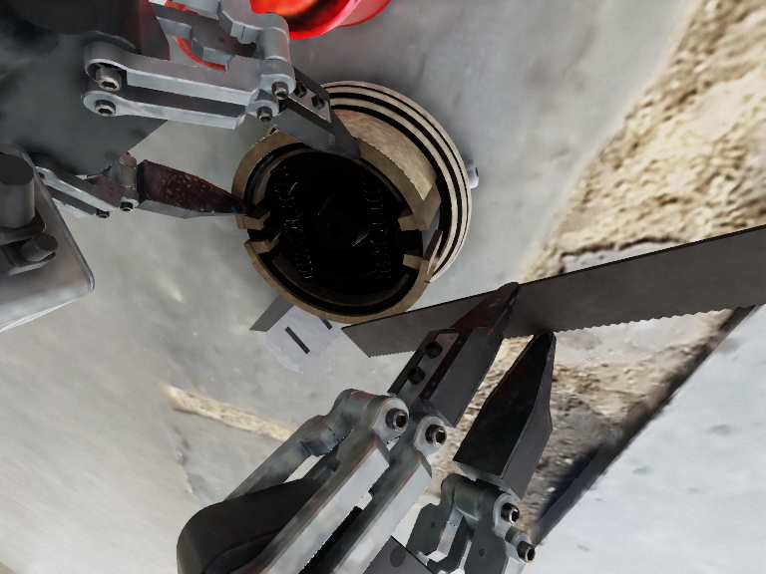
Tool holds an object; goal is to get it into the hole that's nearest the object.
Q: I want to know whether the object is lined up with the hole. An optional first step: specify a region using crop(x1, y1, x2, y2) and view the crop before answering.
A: crop(240, 210, 520, 490)
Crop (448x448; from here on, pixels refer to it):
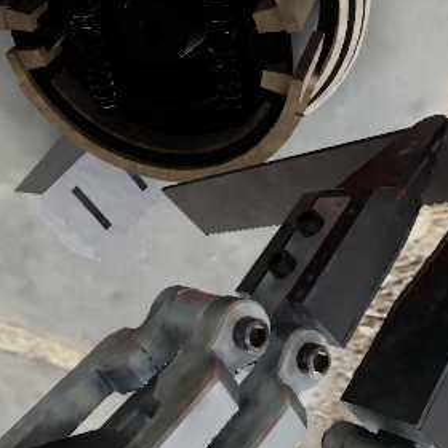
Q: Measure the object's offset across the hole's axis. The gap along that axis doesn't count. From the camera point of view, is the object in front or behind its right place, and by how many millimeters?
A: In front, 8 mm
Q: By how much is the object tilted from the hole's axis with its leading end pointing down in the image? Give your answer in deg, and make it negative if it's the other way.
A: 10
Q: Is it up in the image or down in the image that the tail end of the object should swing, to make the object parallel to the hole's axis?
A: Down
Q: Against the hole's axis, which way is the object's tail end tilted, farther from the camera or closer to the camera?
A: Farther
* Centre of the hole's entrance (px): (91, 208)
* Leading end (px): (184, 211)
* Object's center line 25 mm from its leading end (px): (228, 203)
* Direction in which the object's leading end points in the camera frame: [-0.63, 0.21, 0.75]
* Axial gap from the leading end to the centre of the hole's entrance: 101 mm
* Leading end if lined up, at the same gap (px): (202, 224)
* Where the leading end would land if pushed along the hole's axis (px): (77, 198)
